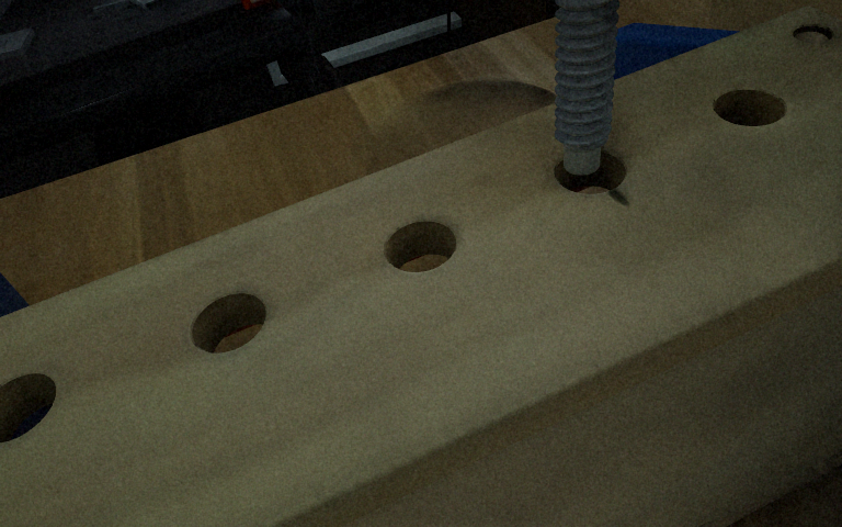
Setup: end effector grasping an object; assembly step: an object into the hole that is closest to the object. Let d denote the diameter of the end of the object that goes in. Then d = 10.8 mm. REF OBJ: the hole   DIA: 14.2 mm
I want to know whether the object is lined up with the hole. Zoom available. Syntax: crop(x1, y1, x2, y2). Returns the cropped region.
crop(380, 0, 680, 300)
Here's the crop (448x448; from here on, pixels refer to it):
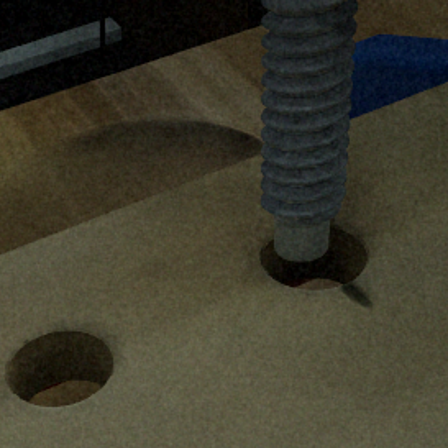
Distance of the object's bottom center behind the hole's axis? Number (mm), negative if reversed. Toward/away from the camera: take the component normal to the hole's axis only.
-1.9
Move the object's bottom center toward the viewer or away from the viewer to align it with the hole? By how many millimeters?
away, 1.9 mm
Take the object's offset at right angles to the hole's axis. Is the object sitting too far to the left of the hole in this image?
Yes
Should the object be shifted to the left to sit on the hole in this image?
No
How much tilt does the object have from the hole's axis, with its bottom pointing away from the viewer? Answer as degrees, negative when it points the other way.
-6
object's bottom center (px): (300, 249)
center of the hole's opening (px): (314, 255)
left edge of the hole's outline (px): (262, 255)
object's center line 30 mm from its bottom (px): (308, 35)
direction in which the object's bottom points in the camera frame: [0.13, 0.75, 0.64]
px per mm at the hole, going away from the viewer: 4.5
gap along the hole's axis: 2.6 mm
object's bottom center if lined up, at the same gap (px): (314, 240)
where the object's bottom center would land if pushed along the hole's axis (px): (300, 263)
